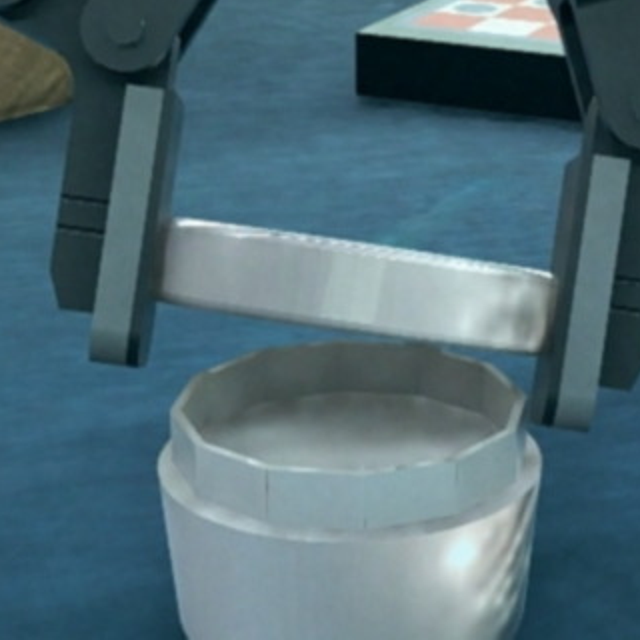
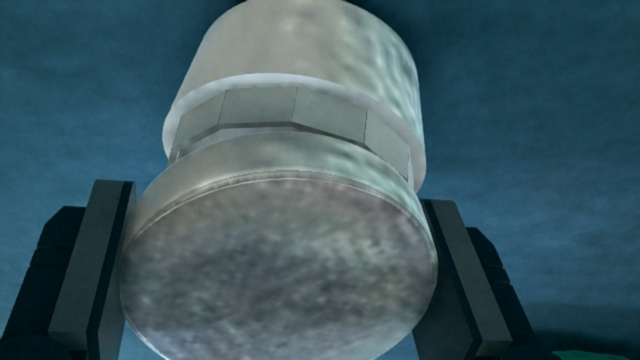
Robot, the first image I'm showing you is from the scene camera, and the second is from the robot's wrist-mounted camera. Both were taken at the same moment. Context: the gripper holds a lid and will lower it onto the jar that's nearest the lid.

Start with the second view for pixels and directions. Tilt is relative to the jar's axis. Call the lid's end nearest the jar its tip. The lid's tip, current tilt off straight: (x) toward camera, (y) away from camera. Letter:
y
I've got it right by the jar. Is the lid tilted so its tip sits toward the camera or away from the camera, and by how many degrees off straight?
Tip away from the camera, 19°
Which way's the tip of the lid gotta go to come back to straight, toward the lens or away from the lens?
Toward
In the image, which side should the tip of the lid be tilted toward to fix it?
Right
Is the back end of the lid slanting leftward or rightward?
It slants rightward.
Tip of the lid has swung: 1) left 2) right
1
